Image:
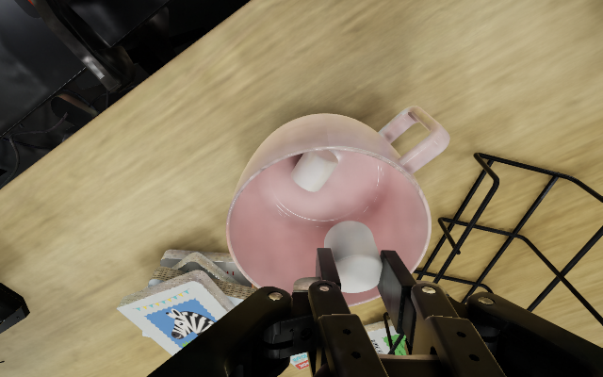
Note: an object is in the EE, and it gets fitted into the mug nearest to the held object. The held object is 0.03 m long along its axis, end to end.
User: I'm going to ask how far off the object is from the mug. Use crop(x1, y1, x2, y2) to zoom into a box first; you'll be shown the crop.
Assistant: crop(170, 7, 540, 377)
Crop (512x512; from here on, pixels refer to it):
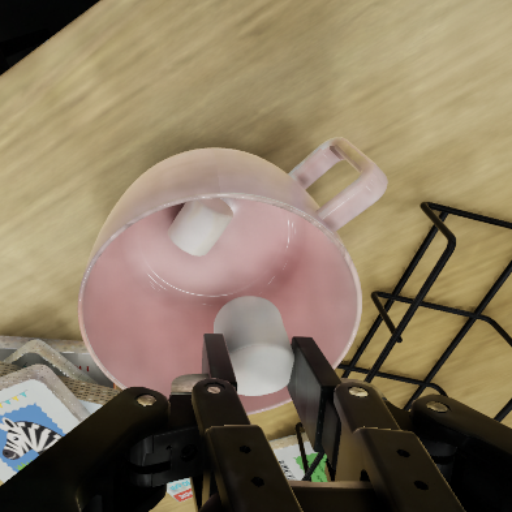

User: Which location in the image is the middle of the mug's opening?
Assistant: (217, 318)

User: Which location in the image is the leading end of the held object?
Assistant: (246, 319)

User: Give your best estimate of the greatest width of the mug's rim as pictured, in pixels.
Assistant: 272 px

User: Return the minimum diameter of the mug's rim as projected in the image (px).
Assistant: 215 px

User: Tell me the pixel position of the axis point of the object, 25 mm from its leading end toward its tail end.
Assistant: (255, 363)

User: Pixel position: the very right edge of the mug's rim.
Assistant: (355, 303)

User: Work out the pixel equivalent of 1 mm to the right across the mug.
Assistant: 2.2

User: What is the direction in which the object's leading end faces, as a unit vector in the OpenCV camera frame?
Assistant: [-0.02, -0.52, 0.86]

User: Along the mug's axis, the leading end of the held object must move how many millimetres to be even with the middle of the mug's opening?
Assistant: 15 mm

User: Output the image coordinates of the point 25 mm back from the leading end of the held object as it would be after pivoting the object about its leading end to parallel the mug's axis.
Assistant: (253, 363)

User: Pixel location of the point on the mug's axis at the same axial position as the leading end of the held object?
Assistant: (219, 340)

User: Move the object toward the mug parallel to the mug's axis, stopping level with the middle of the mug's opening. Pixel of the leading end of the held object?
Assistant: (242, 298)

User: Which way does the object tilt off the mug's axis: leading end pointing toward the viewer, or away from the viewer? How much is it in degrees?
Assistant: toward, 1 degree

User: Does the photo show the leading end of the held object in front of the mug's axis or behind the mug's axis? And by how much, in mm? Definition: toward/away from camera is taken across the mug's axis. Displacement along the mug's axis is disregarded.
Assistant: in front, 10 mm

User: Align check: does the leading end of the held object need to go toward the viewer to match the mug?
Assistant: no
